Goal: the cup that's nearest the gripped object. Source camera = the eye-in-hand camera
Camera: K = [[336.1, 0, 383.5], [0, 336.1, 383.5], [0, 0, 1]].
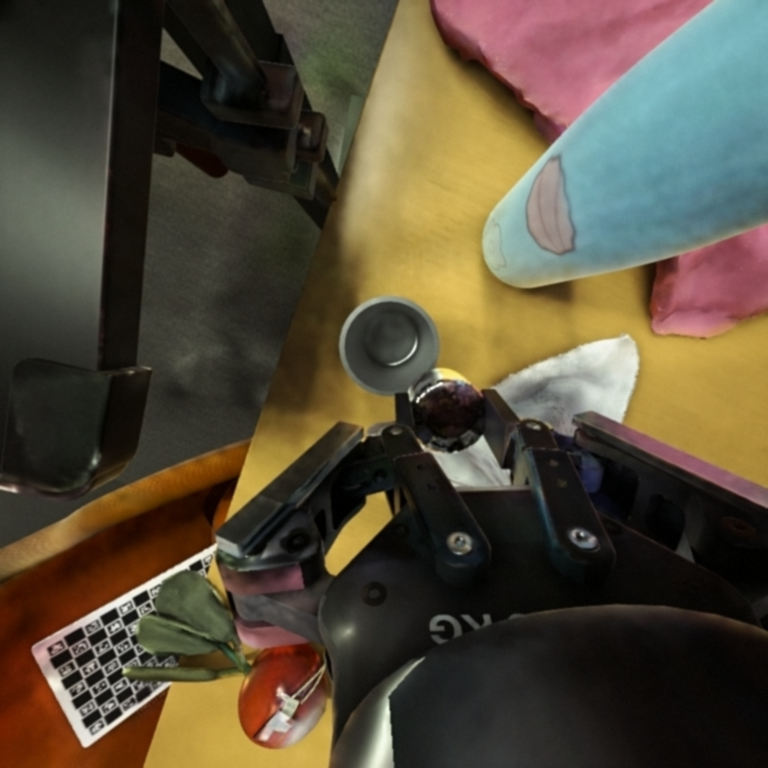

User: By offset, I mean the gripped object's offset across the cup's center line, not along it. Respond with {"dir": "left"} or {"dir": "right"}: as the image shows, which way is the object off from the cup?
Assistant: {"dir": "right"}

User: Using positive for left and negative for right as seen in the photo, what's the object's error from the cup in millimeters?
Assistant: -28.5 mm

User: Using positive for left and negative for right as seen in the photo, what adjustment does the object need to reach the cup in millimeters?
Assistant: +28.5 mm

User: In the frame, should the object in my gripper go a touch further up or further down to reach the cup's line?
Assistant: up
